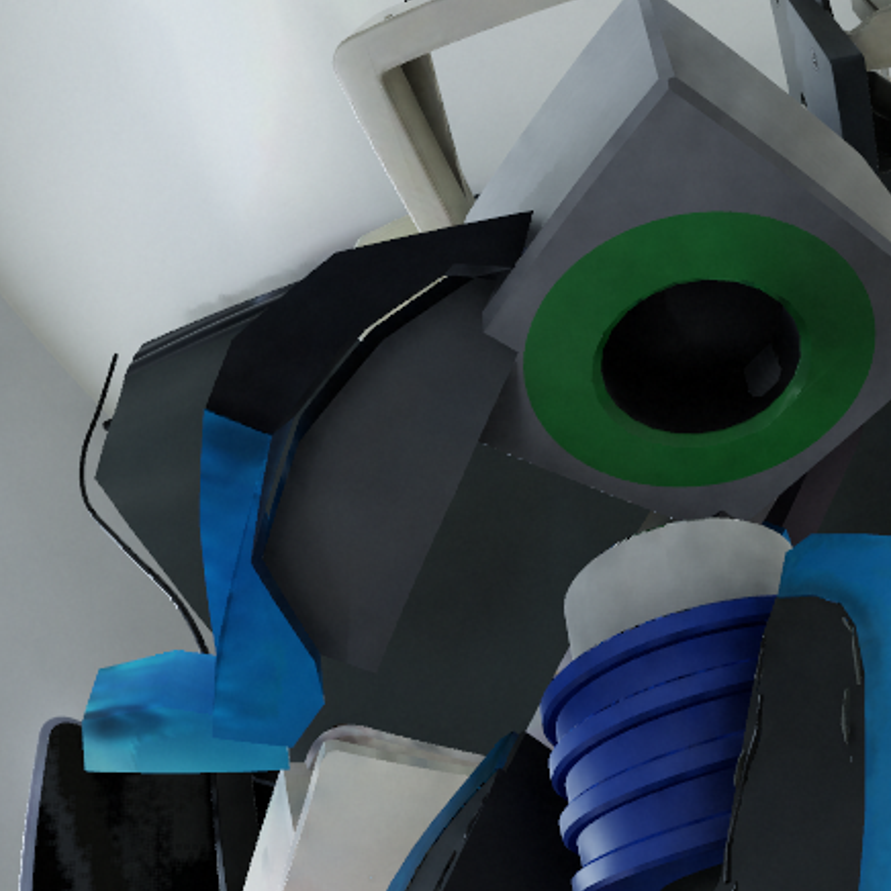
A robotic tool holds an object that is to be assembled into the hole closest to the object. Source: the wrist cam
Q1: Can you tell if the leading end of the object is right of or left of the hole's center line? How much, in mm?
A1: left, 9.3 mm

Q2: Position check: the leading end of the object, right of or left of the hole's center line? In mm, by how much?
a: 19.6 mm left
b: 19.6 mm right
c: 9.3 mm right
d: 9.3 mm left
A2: d

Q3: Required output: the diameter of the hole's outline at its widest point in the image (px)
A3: 213 px

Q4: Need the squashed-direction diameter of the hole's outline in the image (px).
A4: 160 px

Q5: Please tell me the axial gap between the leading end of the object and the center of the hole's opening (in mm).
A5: 35.8 mm

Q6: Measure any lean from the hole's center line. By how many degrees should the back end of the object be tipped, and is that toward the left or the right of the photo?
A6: 5°, toward the left.

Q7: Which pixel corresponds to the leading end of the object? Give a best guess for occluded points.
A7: x=681, y=588

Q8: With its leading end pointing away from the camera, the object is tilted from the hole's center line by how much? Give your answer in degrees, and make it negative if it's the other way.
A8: -1

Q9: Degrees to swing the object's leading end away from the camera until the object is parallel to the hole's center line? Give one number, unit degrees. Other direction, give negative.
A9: 1

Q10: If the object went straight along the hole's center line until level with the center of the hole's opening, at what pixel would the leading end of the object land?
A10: x=652, y=407

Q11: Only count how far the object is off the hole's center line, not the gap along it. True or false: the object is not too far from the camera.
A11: False

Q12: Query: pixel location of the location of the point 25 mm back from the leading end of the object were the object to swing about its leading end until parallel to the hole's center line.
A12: x=712, y=762

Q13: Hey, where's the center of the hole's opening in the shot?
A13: x=702, y=370

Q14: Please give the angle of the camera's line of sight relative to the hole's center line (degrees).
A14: 41 degrees
